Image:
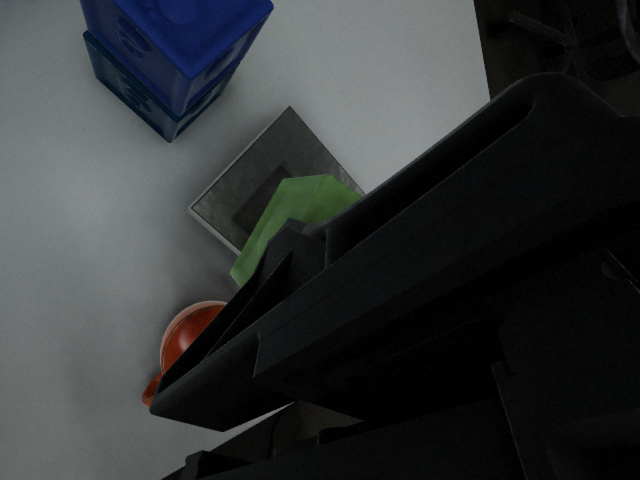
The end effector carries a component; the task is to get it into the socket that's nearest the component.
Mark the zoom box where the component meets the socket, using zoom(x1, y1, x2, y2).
zoom(80, 50, 350, 320)
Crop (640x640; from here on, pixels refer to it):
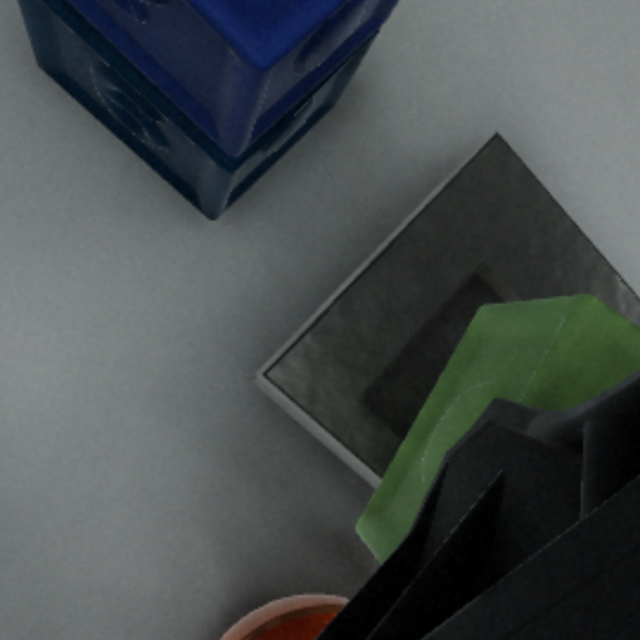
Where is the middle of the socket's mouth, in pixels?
[490, 393]
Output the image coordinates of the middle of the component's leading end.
[521, 472]
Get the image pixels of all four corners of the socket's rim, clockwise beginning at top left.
[484, 258], [605, 388], [496, 525], [355, 399]
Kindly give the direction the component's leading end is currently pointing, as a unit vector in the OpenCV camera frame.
[-0.41, -0.13, 0.90]
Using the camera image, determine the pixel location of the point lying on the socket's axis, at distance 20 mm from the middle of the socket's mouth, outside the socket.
[518, 390]
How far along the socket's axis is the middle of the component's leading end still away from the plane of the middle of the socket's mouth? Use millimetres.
59.1 mm
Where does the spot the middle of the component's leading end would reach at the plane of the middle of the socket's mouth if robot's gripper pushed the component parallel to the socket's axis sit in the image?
[435, 461]
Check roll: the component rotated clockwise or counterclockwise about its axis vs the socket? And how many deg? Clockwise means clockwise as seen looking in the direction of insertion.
13 deg counterclockwise
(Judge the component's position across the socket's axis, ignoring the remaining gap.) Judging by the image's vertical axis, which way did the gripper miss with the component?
Down
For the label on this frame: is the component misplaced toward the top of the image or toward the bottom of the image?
Bottom
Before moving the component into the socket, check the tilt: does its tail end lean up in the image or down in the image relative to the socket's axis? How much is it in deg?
6 deg down
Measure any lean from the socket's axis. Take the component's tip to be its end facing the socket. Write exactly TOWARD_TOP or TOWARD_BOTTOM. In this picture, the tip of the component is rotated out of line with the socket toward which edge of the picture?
TOWARD_TOP
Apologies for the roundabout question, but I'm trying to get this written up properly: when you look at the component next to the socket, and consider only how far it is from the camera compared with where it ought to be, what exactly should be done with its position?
Move it farther from the camera
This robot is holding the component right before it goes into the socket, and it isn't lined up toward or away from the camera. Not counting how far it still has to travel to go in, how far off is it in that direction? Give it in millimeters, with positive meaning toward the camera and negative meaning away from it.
+16.9 mm
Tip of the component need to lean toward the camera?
Yes
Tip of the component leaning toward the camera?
No
